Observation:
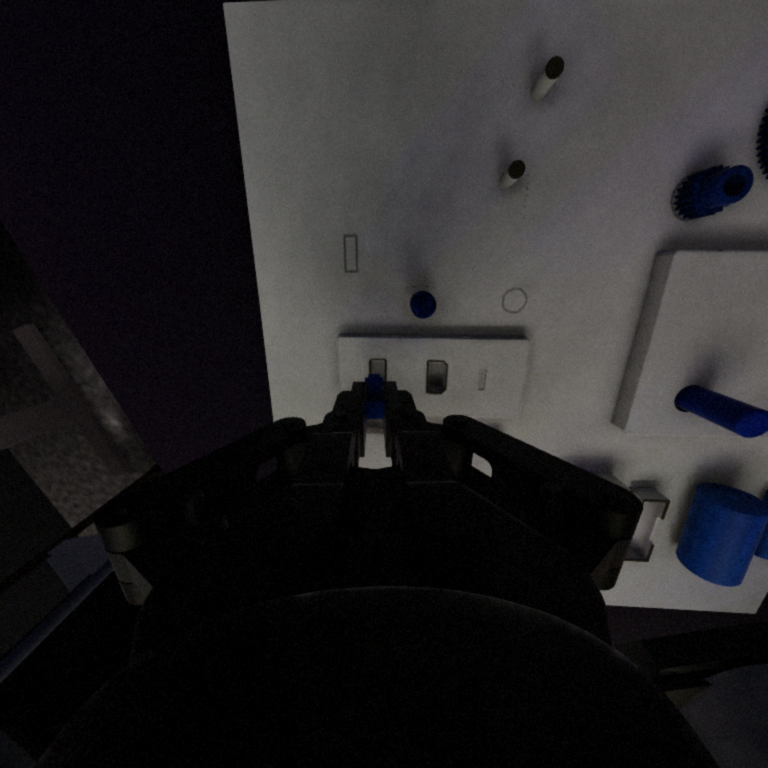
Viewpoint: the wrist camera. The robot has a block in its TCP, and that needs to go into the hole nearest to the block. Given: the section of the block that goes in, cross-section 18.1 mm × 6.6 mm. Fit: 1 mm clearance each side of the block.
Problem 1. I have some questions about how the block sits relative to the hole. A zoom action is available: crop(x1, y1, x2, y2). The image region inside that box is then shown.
crop(350, 340, 450, 440)
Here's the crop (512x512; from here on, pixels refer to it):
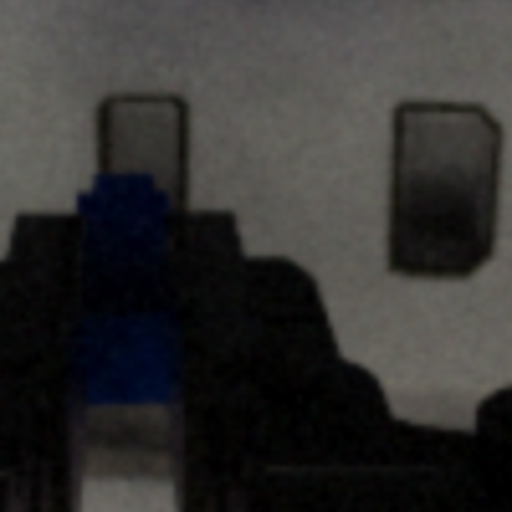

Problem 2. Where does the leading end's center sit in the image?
[128, 248]

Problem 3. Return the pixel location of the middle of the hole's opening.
[143, 183]

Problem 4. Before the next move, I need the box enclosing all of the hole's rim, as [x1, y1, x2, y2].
[107, 103, 178, 261]

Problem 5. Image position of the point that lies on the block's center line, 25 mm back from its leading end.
[132, 354]

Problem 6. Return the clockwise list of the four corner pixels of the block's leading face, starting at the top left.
[92, 174], [152, 170], [163, 319], [105, 323]

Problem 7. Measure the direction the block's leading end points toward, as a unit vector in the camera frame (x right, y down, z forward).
[-0.04, -0.39, 0.92]

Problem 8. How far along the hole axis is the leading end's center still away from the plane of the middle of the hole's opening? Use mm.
23.8 mm

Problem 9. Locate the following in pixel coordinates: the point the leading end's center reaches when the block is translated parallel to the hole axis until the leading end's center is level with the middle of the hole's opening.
[144, 184]

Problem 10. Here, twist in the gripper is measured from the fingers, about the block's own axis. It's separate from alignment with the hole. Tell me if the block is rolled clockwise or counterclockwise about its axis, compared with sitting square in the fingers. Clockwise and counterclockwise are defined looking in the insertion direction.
Counterclockwise

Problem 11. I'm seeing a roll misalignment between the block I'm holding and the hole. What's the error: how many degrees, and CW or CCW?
3.3° CCW

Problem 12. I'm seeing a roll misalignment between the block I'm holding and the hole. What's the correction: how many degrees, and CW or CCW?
3.3° CW

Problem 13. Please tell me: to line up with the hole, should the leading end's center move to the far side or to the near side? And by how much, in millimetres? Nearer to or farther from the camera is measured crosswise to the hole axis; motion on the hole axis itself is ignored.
Near side, 0.1 mm

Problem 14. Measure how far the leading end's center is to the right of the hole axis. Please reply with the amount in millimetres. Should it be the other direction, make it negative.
+0.2

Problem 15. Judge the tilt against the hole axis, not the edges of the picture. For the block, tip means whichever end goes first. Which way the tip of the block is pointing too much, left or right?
It points too much to the left.

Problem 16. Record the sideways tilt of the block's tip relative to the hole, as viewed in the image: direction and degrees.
Left, 6.5°

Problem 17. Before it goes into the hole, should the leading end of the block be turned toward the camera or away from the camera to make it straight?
away

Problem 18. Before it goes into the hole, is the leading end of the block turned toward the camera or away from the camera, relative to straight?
toward

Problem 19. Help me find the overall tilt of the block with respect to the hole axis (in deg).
7.1°
